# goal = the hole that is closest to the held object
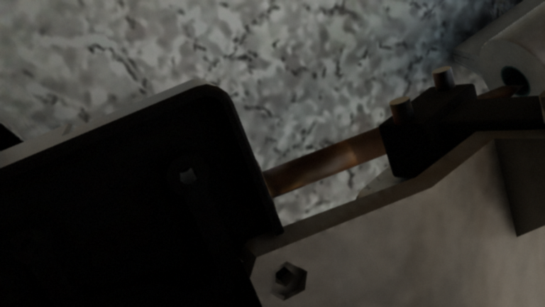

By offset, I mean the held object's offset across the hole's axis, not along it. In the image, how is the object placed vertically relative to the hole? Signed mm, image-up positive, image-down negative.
-2.8 mm
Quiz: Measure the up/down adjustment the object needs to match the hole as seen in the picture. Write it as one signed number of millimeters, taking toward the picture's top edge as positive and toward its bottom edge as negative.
+2.8 mm
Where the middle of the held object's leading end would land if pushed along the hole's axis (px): (527, 83)
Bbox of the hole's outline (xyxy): [502, 67, 528, 95]
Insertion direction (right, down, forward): [0.82, -0.56, 0.13]
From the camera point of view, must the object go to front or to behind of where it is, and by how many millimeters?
To behind, 4.6 mm
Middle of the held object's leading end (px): (524, 85)
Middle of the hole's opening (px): (515, 81)
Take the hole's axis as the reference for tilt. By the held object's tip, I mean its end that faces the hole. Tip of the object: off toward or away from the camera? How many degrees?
Toward, 2°
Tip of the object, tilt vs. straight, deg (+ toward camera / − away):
2°
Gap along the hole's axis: 1.3 mm
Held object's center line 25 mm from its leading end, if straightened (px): (467, 126)
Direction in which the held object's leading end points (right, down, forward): [0.93, -0.36, 0.04]
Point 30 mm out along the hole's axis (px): (448, 129)
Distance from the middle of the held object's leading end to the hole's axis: 5.4 mm
